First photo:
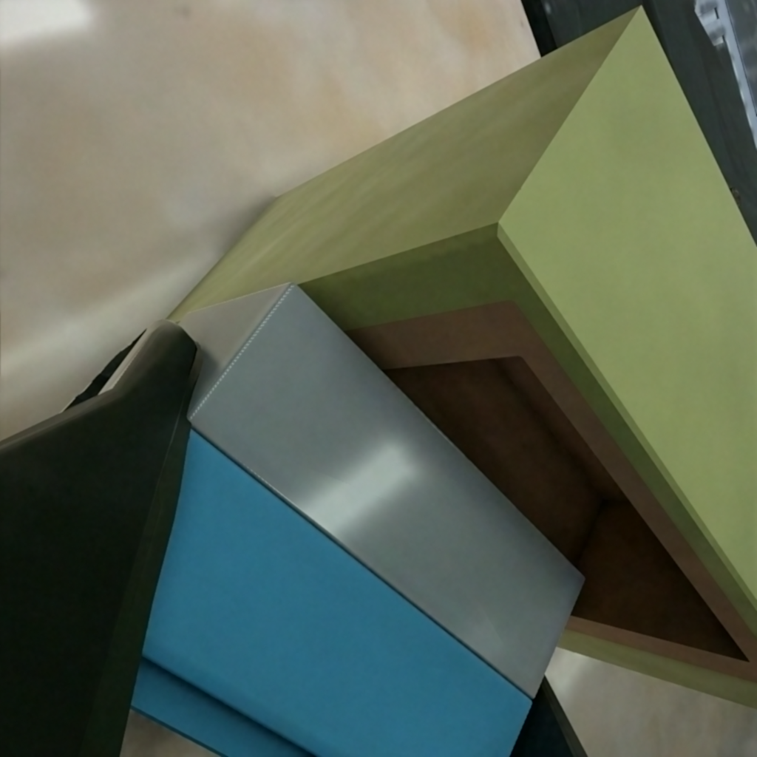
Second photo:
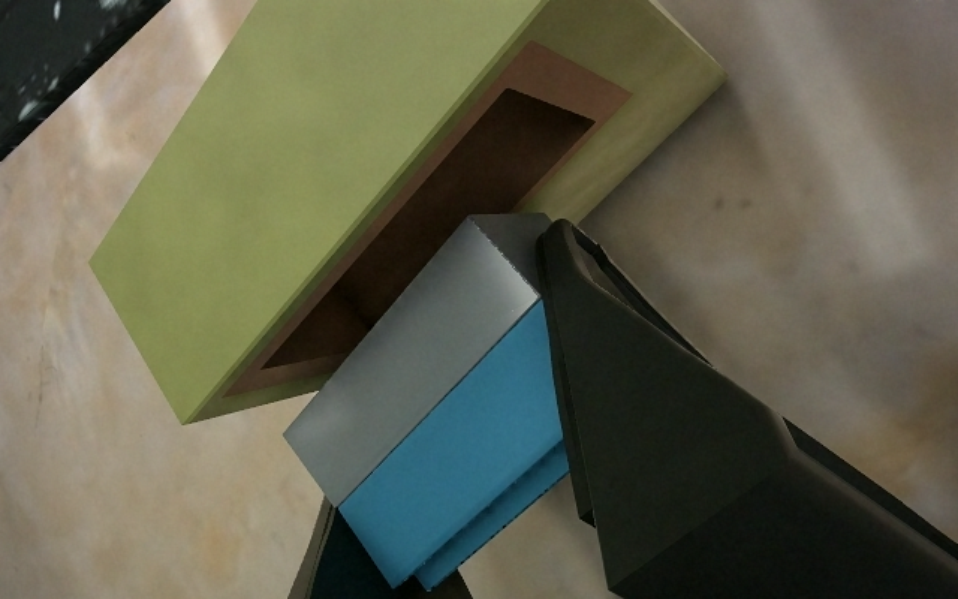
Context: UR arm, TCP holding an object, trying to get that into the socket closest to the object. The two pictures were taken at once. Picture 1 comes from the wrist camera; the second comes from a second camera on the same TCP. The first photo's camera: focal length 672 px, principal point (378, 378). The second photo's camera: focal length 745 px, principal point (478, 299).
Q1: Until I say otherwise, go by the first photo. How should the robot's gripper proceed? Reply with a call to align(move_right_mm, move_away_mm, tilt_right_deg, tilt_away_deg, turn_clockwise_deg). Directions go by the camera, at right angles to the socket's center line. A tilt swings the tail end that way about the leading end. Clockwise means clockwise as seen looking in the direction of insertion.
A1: align(24.7, 3.2, 0, -4, 1)
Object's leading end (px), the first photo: (389, 446)
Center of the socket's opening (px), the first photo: (543, 520)
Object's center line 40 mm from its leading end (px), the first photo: (230, 707)
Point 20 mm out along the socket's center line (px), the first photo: (485, 645)
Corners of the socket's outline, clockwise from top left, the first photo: (332, 374), (520, 355), (751, 662), (556, 611)
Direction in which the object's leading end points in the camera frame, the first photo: [0.50, -0.77, 0.39]
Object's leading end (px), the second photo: (412, 322)
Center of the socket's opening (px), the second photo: (429, 244)
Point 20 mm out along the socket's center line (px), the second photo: (494, 331)
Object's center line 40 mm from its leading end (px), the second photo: (538, 477)
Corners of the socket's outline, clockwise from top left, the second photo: (506, 87), (596, 121), (379, 346), (259, 370)
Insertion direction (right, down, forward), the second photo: [-0.58, -0.77, 0.27]
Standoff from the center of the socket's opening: 3.2 mm
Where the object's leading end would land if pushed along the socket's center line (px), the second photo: (404, 311)
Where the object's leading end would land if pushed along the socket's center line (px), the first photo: (400, 429)
